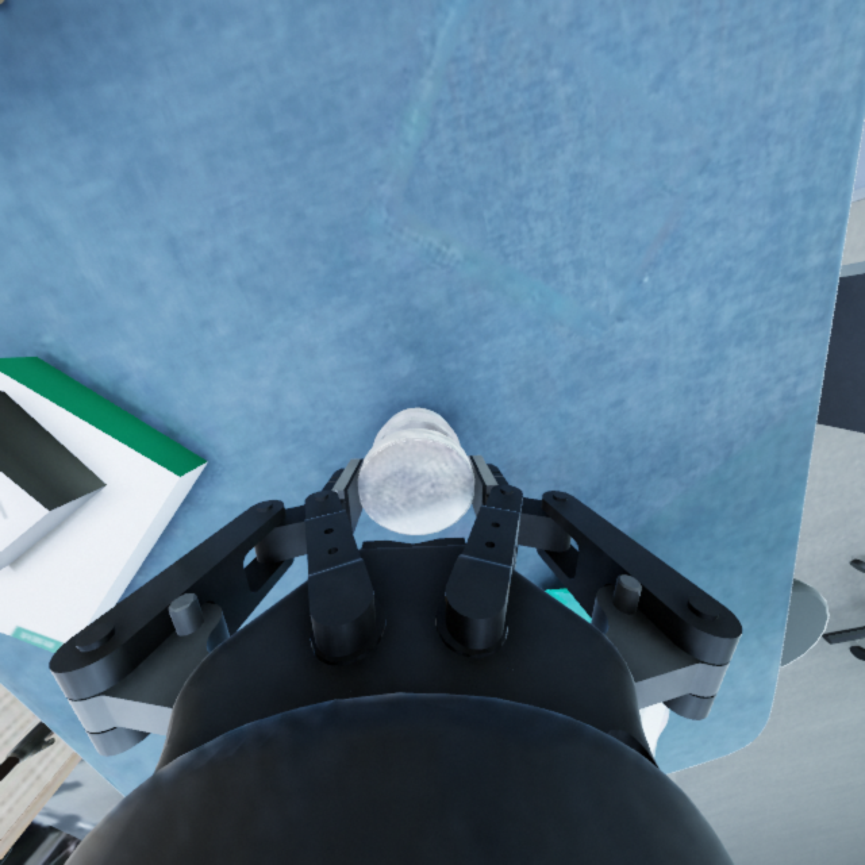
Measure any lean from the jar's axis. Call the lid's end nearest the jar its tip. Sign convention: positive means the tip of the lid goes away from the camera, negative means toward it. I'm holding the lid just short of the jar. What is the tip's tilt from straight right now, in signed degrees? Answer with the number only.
-7
